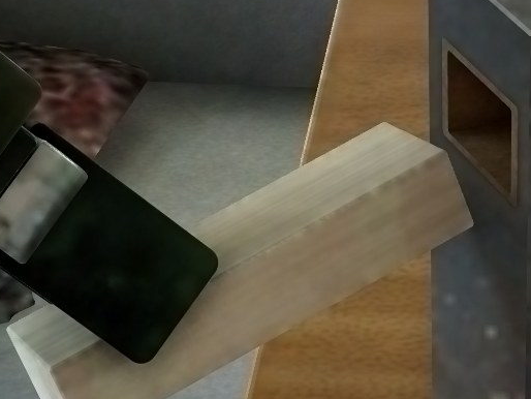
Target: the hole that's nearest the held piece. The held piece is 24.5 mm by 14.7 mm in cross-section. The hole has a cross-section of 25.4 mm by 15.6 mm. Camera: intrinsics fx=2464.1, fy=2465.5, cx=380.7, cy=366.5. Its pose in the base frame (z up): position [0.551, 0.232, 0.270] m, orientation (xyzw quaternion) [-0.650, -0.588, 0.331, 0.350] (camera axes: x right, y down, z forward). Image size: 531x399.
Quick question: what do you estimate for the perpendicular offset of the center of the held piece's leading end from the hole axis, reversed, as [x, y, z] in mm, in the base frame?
[3.7, 1.2, 9.8]

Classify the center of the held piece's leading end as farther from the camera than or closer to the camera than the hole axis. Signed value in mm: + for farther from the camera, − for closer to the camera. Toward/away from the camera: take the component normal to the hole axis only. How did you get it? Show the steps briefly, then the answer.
Leading end at x=429, y=172, hole at x=478, y=121
Gap along the axis ≈ 7.4 mm
Pushed straight in, it lands at x=469, y=163
Its miss has a component of 17.9 px farther from the camera
Scale that way ≈ 2.19 px/mm
Offset = 17.9 / 2.19 = 8.2 mm
Answer: 8.2

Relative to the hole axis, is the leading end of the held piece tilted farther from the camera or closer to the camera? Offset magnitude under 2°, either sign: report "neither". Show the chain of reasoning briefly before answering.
If it were straight, the held piece would be seen about 69° from end-on
It's seen about 72° from end-on
Its back end leans 72 - 69 = 3° farther from the camera, so its leading end points closer to the camera
Answer: Closer

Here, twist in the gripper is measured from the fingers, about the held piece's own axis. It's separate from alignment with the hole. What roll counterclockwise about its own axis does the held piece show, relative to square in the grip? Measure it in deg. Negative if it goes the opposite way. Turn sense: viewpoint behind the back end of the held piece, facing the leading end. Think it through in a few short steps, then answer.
Across its leading end, its midline runs from x=414, y=134 to x=444, y=209
Square in the fingers, that would run from x=412, y=133 to x=446, y=210
So it's rolled about 7° clockwise
Answer: -7

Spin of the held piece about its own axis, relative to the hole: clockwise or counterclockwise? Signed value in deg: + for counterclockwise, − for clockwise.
12

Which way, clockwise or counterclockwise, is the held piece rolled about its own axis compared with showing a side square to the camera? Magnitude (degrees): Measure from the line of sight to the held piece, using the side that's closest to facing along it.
23° clockwise

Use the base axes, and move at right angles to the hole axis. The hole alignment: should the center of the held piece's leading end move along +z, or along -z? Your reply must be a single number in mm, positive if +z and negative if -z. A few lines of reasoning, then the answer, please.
Move down in the image ≈ -6.6 mm, along [0.47, 0.15, -0.87]
Move farther from the camera ≈ -8.2 mm, along [-0.83, -0.26, -0.49]
z: -6.6 × -0.87 + -8.2 × -0.49 = 9.8 mm
Answer: 9.8

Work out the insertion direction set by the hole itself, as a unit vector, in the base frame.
[-0.30, 0.95, 0.00]

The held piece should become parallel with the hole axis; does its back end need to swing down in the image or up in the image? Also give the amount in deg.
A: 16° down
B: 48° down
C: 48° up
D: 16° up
D

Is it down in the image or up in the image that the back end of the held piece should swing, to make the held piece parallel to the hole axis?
Up

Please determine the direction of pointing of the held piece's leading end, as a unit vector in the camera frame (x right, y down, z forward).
[0.84, -0.48, 0.25]

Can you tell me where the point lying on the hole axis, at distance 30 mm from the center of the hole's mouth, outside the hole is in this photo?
x=311, y=156

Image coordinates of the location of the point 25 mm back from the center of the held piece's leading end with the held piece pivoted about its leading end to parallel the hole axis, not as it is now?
x=292, y=201
